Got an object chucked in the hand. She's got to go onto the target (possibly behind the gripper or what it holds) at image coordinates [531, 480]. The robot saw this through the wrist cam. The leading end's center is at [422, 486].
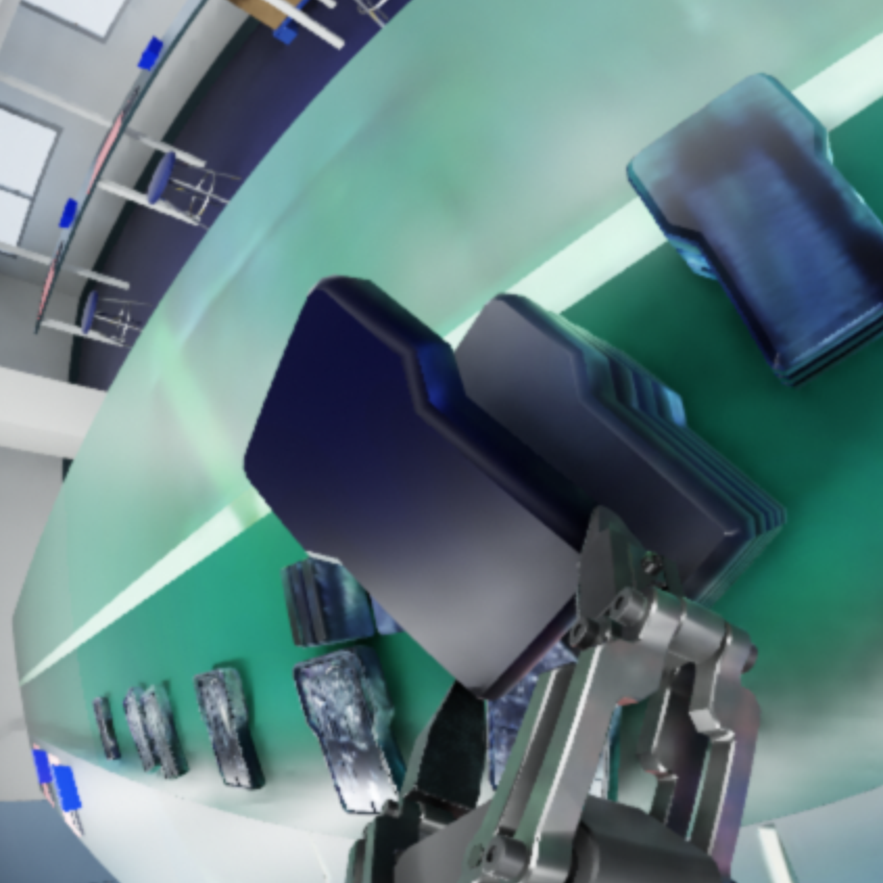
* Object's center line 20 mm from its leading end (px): [387, 499]
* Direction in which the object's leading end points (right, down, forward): [0.45, -0.02, 0.89]
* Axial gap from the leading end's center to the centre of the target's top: 26 mm
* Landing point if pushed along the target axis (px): [467, 489]
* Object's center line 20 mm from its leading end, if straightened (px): [381, 484]
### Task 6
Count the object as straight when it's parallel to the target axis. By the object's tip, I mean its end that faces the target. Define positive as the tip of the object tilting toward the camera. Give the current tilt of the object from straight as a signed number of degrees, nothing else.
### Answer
-8
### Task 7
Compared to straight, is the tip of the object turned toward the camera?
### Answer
No
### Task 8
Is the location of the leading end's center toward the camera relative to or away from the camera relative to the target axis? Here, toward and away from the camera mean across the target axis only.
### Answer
Away
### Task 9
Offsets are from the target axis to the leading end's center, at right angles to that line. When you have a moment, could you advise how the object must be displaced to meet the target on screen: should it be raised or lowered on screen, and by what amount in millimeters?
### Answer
Raised, 5 mm
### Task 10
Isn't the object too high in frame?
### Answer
No
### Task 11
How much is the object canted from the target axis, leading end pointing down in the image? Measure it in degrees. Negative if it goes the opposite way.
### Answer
-14
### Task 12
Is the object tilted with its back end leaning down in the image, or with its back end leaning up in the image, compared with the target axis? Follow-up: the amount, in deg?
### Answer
Down, 14°
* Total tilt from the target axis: 16°
